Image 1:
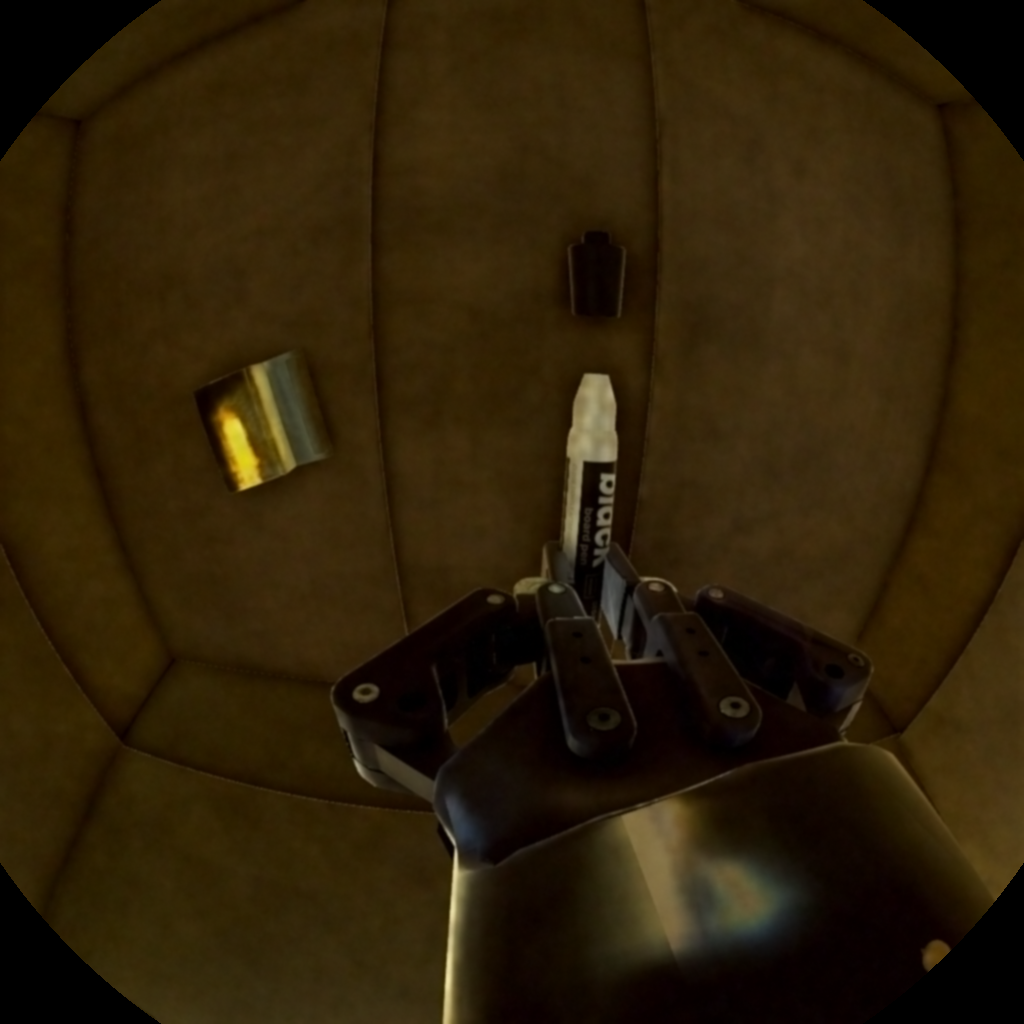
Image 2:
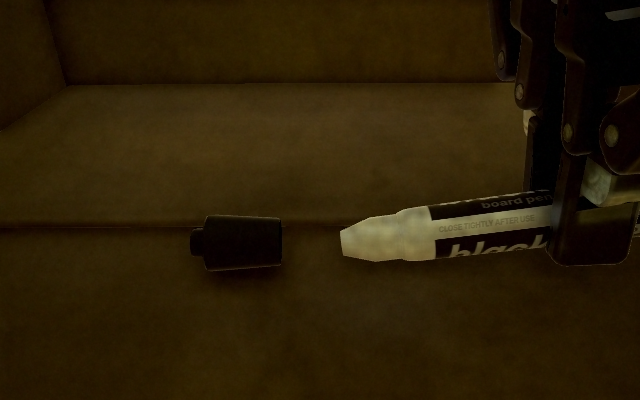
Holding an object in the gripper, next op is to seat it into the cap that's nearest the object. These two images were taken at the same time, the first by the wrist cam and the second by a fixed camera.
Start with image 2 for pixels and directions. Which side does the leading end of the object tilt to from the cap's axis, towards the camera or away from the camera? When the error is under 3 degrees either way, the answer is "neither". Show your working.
If it were straight, the object would be seen about 94° from end-on
It's seen about 86° from end-on
Its back end leans 94 - 86 = 8° towards the camera, so its leading end points away from the camera
=> Away
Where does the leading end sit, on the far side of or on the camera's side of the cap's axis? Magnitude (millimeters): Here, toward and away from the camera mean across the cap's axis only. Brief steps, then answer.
Image 2: leading end at (341, 243), cap at (279, 241)
Image 1: leading end at (596, 374), cap at (596, 315)
Let g be the gap along the axis, d the offset away from image 2's camera, and s the offset downward in image 2
s ≈ 0.8 mm
In image 2 it looks 20.3 mm out along the axis: 1.0 g + 0.08 d = 20.3
In image 1 it looks 0.7 mm across the axis (right is positive): 0.67 d - 0.74 s = 0.7
Solving: g = 20.1 mm, d = 1.9 mm
=> Far side, 1.9 mm
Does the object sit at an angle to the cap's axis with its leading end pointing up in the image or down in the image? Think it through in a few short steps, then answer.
Leading end at (341, 243)
50 mm back along its center line: (498, 223)
If it were straight, that would be at (493, 240)
The difference has a component of 16.8 px up in the image
At about 3.11 px/mm, that's 16.8 / 3.11 = 5.4 mm
Its back end leans asin(5.4 / 50) = 6° that way, so its leading end points down in the image
=> Down
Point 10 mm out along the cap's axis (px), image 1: (595, 344)
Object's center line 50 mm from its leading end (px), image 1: (587, 516)
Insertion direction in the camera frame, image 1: [-0.01, -0.90, -0.44]
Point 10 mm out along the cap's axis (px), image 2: (310, 241)
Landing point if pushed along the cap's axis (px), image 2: (280, 244)
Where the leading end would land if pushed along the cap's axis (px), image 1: (598, 315)
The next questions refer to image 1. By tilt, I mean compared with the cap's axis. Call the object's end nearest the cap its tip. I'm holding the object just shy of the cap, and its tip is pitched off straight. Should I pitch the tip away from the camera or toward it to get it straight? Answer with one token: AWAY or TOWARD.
TOWARD
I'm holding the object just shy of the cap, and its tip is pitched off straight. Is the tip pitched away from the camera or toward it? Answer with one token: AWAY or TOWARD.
AWAY
